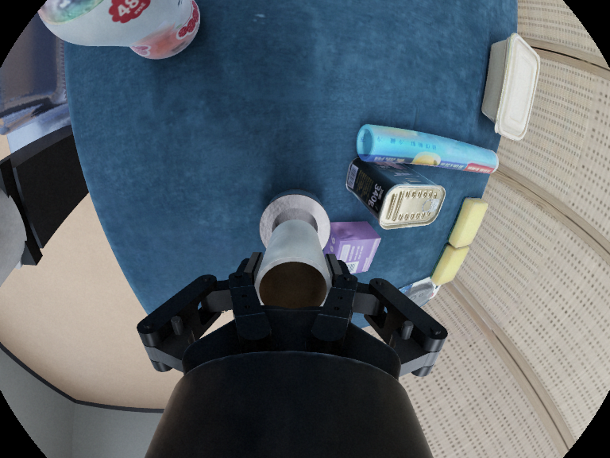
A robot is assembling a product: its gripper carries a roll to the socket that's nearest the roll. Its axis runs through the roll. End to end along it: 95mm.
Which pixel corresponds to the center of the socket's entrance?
[294, 229]
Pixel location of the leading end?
[294, 242]
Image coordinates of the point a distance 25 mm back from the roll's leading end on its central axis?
[294, 251]
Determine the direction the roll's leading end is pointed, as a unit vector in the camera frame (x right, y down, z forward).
[-0.03, -0.26, 0.97]
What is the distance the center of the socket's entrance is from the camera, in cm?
26.1 cm
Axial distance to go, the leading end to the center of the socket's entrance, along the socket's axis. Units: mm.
Hard to tell from this far: roughly 19 to 46 mm. A closer look would settle it.
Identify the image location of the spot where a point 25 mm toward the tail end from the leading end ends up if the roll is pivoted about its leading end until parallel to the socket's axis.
[294, 251]
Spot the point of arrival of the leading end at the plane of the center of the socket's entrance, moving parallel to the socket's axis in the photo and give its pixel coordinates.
[294, 232]
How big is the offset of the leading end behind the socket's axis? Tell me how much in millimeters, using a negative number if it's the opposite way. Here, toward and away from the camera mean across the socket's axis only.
3.3
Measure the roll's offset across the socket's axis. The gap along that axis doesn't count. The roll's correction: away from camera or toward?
Toward the camera.
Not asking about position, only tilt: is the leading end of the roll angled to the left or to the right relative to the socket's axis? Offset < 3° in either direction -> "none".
none
